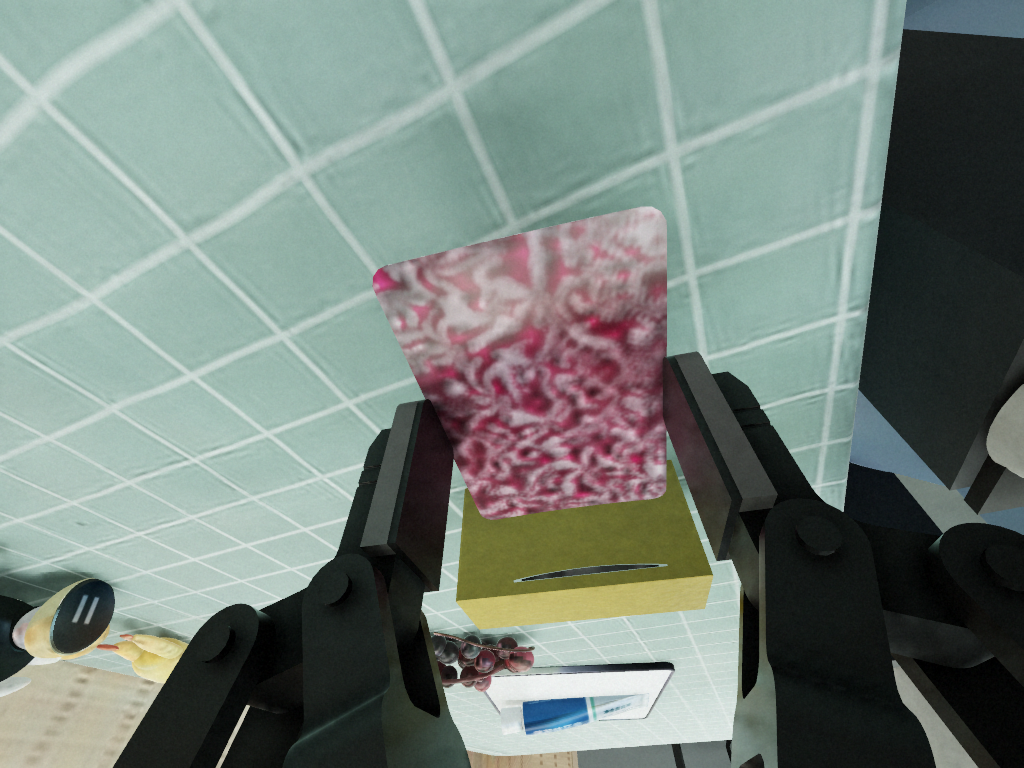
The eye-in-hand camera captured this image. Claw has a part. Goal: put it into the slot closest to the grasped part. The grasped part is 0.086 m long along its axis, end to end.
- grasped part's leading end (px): (572, 508)
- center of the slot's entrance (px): (588, 570)
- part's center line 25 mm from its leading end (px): (559, 455)
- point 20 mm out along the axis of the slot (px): (583, 549)
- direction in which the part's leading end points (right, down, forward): [0.22, 0.76, 0.61]
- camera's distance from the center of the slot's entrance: 19.8 cm
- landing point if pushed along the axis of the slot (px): (591, 589)
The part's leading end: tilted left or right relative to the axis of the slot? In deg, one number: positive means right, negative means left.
0
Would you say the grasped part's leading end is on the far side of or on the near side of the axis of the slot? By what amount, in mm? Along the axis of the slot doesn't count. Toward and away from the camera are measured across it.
near side, 7.6 mm
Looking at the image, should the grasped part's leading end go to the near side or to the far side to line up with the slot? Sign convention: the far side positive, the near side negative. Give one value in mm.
7.6
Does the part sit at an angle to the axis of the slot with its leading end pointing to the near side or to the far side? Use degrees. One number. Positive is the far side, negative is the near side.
-4
